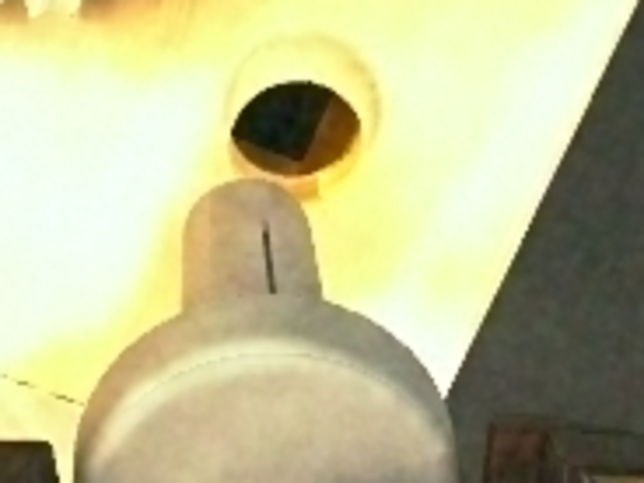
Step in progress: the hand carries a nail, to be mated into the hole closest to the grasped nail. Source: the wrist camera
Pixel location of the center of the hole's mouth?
[297, 146]
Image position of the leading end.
[246, 235]
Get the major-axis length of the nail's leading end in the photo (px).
129 px
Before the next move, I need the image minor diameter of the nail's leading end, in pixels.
116 px
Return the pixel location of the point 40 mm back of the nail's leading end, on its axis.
[262, 430]
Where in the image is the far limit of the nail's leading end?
[253, 293]
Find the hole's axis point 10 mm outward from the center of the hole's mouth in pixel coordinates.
[301, 175]
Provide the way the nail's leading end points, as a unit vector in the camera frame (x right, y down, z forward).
[-0.05, -0.36, 0.93]
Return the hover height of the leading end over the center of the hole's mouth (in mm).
9.9 mm
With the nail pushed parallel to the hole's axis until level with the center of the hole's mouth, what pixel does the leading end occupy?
[244, 204]
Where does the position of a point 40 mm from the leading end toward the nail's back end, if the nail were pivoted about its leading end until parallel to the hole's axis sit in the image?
[257, 398]
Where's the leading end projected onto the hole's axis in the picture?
[301, 174]
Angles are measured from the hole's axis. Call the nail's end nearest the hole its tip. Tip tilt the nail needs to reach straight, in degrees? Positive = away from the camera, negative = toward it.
+4.6°
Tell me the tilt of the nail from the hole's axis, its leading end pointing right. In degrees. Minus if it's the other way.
-0.2
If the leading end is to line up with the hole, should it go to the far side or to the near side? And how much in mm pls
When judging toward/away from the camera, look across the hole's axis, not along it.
near side, 6.3 mm
